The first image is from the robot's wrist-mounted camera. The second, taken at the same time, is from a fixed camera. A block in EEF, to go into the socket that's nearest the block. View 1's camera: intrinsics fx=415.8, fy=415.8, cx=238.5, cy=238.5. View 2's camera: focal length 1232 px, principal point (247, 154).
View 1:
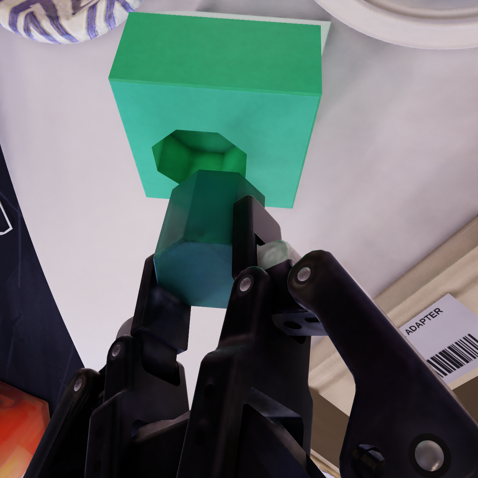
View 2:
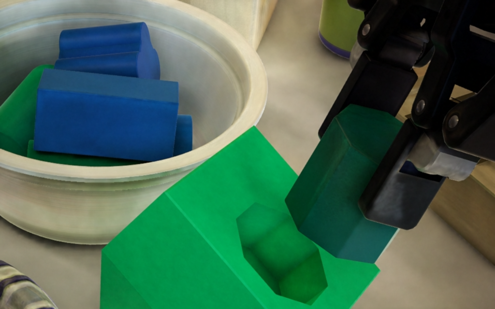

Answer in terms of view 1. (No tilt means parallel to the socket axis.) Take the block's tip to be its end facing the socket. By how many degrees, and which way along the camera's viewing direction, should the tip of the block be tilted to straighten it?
16° toward the camera
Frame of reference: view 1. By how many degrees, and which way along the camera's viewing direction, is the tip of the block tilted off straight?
16° away from the camera
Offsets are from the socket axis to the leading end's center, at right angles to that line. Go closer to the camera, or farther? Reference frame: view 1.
Closer.
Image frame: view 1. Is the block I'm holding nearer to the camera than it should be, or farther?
It's farther than it should be.
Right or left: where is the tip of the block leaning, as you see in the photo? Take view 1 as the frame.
right
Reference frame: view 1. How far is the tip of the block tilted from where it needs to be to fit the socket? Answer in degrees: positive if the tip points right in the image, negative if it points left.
+2°
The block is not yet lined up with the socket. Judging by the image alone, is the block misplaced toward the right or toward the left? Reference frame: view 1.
Toward the right
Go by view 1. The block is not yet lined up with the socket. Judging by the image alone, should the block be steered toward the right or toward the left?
Toward the left
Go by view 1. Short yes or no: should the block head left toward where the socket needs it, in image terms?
Yes
